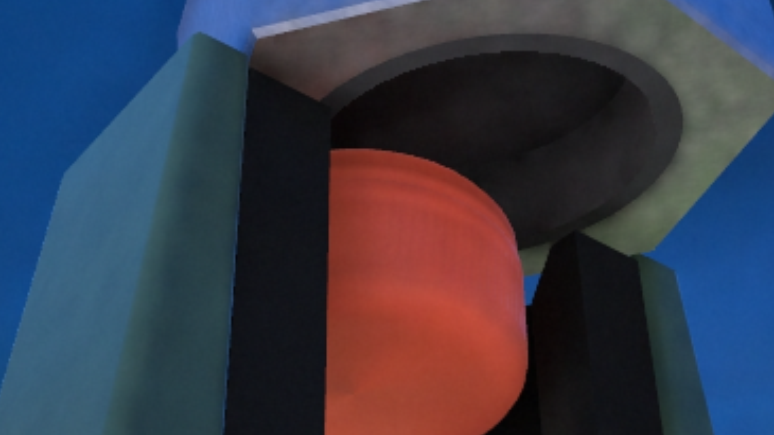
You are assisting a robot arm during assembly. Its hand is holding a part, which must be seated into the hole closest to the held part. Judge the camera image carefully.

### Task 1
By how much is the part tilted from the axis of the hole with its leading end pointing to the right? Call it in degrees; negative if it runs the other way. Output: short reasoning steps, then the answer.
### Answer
Leading end at [358, 246]
10 mm back along its center line: [355, 342]
If it were straight, that would be at [369, 349]
The difference has a component of 12.4 px to the left
At about 11.97 px/mm, that's 12.4 / 11.97 = 1.0 mm
Its back end leans asin(1.0 / 10) = 6° that way, so its leading end points to the right
So: 6
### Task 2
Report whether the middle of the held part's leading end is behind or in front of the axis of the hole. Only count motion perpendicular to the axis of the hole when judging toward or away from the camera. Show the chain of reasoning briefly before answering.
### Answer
Leading end at [358, 246], hole at [481, 159]
Gap along the axis ≈ 3.7 mm
Pushed straight in, it lands at [354, 210]
Its miss has a component of 32.7 px away from the viewer
Scale that way ≈ 6.06 px/mm
Offset = 32.7 / 6.06 = 5.4 mm
So: behind
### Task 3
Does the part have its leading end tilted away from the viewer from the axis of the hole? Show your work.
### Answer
If it were straight, the part would be seen about 60° from end-on
It's seen about 53° from end-on
Its back end leans 60 - 53 = 7° toward the viewer, so its leading end points away from the viewer
So: yes
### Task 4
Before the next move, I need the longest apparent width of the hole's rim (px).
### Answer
353 px
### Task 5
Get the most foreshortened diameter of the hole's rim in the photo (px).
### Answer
189 px
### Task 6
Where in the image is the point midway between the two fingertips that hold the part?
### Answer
[379, 245]
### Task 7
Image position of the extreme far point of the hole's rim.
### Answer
[487, 244]
